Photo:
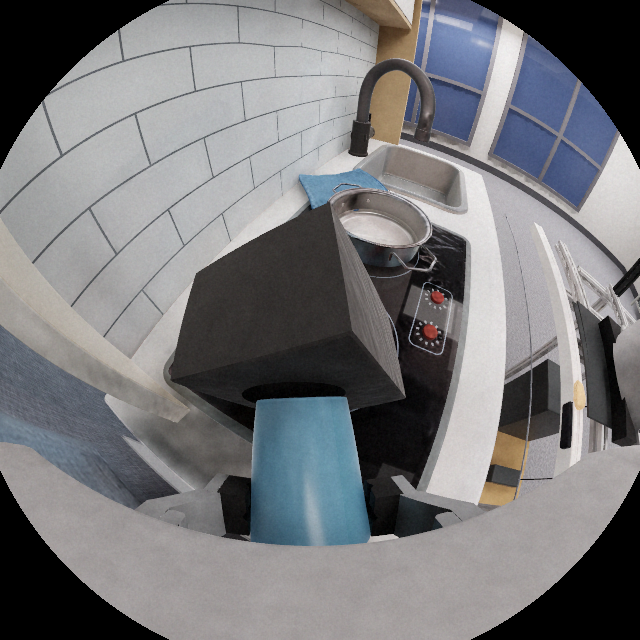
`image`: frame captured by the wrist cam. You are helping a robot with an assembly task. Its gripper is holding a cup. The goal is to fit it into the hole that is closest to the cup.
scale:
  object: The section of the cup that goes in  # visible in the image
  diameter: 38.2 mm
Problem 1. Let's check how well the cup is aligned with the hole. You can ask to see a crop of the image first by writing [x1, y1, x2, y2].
[140, 310, 430, 600]
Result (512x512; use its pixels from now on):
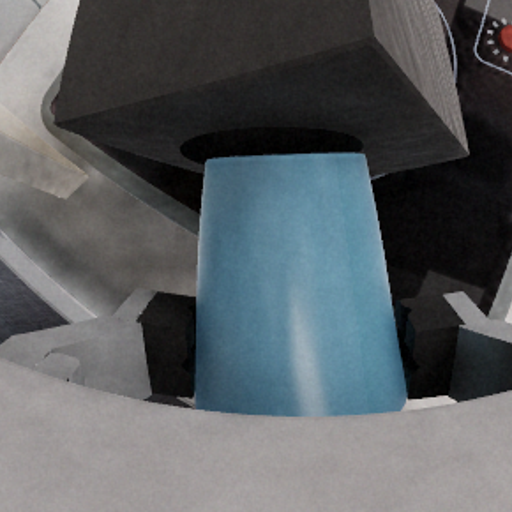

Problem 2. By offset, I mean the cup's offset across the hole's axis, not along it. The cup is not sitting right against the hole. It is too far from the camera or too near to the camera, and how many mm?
Too near to the camera, by 8.9 mm.

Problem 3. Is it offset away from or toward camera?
Toward

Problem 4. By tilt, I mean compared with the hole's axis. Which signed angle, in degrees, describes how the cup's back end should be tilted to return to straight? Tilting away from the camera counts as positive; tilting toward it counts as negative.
-10°

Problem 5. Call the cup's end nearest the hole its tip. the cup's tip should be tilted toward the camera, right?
no
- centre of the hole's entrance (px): (271, 154)
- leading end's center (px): (285, 159)
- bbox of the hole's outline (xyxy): [179, 127, 362, 171]
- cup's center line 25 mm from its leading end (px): (292, 281)
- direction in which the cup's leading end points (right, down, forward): [-0.06, -0.93, 0.37]
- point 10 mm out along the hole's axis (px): (273, 198)
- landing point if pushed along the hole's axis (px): (284, 143)
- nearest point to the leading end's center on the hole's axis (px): (272, 168)
